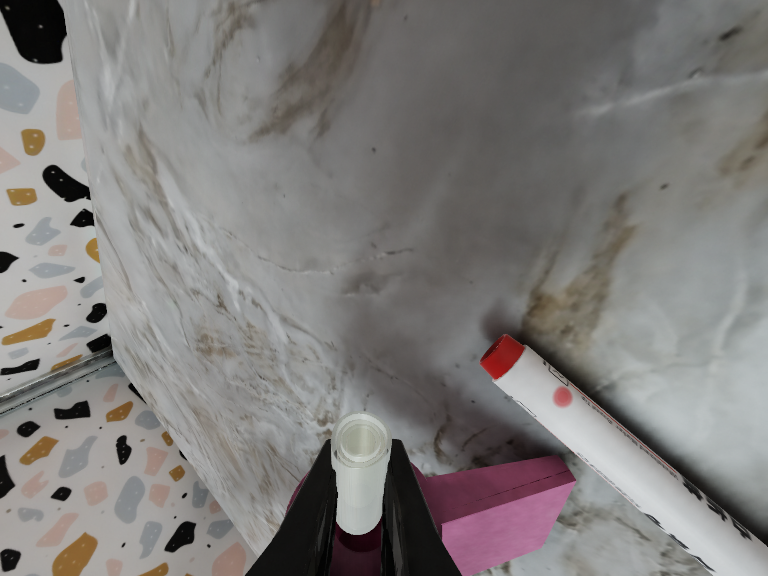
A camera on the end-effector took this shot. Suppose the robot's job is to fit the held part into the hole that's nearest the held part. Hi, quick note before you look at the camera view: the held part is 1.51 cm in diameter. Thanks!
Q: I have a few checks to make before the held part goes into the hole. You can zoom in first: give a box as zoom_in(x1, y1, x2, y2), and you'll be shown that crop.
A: zoom_in(260, 326, 510, 576)
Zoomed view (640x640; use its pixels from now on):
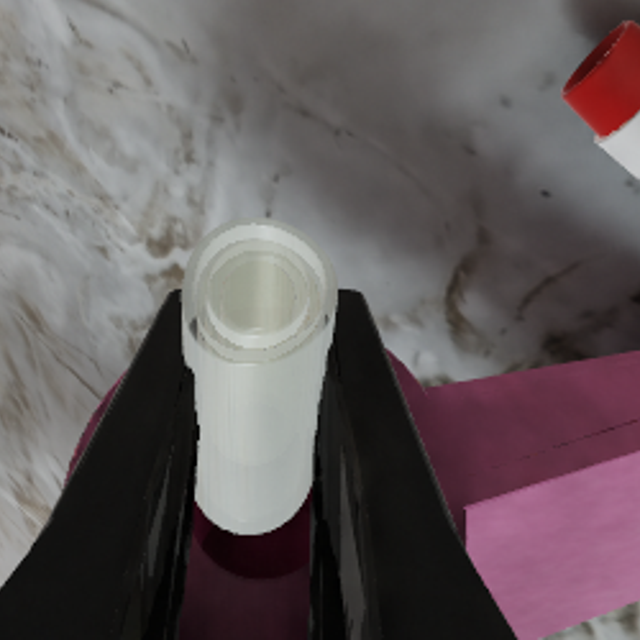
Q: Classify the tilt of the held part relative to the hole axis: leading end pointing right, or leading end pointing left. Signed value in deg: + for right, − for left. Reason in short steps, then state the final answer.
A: Leading end at (251, 459)
30 mm back along its center line: (257, 320)
If it were straight, that would be at (250, 291)
The difference has a component of 7.0 px right
At about 10.05 px/mm, that's 7.0 / 10.05 = 0.7 mm
Its rear end leans asin(0.7 / 30) = 1° that way, so its leading end points left
Answer: -1
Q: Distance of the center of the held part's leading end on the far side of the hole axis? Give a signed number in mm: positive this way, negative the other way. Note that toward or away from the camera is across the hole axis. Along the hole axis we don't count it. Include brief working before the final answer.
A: Leading end at (251, 459), hole at (264, 484)
Gap along the axis ≈ 2.3 mm
Pushed straight in, it lands at (252, 470)
Its miss has a component of 15.0 px farther from the camera
Scale that way ≈ 9.13 px/mm
Offset = 15.0 / 9.13 = 1.6 mm
Answer: 1.6
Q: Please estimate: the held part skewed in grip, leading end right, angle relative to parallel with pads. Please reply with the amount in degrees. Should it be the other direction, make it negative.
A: 0
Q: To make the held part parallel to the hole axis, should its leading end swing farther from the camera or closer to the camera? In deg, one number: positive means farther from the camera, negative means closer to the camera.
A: -6
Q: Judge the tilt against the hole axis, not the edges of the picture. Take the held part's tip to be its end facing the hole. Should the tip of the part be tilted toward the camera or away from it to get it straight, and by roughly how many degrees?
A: Toward the camera, 6°
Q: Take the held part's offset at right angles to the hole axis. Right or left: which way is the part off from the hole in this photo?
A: It's off to the left.
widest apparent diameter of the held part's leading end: 143 px
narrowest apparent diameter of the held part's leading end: 127 px
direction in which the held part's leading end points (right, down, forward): [-0.06, 0.83, 0.55]
